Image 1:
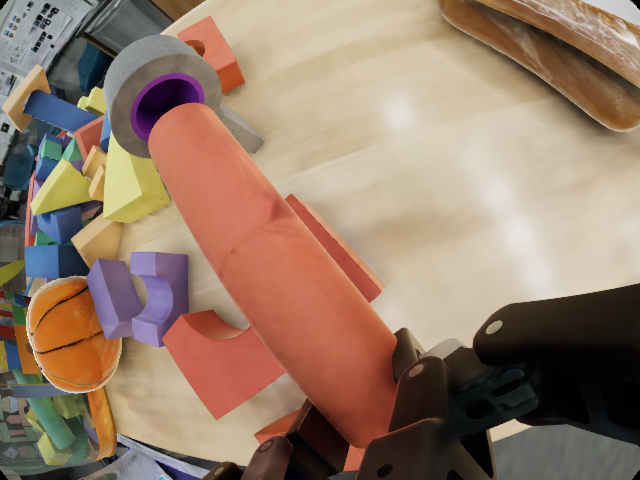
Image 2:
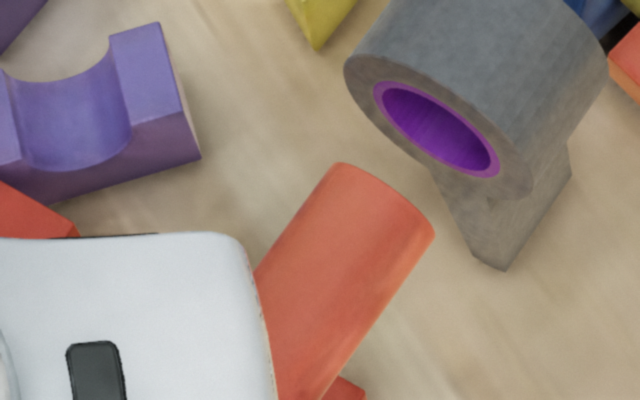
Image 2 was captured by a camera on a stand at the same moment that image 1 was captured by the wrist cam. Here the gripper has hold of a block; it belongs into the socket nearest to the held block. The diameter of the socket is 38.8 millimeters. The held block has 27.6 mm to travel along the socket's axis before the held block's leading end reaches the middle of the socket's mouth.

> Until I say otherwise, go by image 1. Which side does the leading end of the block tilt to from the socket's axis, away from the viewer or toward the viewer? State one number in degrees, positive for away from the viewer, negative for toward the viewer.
-4

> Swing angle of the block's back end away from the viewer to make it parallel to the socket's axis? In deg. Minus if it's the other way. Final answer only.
-4

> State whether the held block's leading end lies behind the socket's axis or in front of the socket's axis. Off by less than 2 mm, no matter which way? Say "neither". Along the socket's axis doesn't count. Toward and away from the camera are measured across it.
neither
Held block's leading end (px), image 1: x=183, y=135
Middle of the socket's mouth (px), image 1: x=168, y=110
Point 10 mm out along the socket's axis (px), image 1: x=173, y=118
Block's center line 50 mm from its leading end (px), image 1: x=228, y=206
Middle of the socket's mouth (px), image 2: x=435, y=130
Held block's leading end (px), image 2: x=384, y=200
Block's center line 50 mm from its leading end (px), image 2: x=285, y=335
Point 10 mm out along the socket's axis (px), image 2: x=417, y=155
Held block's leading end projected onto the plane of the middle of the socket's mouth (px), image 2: x=435, y=129
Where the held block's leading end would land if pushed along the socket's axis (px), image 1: x=167, y=110

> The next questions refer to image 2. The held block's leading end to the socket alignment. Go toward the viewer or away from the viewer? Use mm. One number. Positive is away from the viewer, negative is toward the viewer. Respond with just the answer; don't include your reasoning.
0
